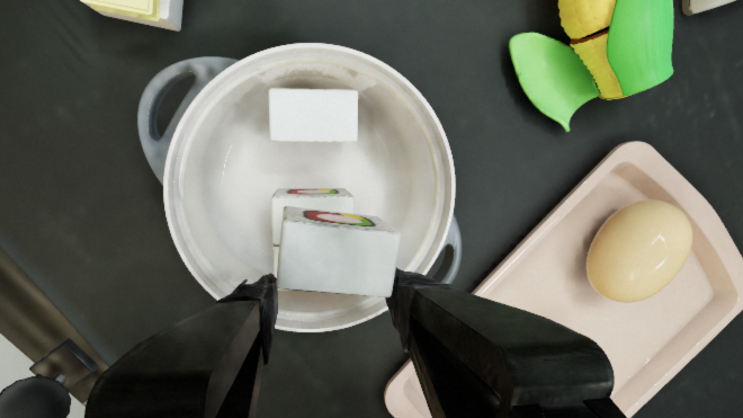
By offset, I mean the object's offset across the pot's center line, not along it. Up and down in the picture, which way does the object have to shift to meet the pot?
Up
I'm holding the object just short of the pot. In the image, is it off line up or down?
down
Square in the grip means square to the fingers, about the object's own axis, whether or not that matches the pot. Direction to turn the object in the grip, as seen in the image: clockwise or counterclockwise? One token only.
counterclockwise
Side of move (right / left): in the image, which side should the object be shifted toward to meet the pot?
Left
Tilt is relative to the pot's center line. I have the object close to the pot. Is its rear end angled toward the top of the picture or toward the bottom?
Top
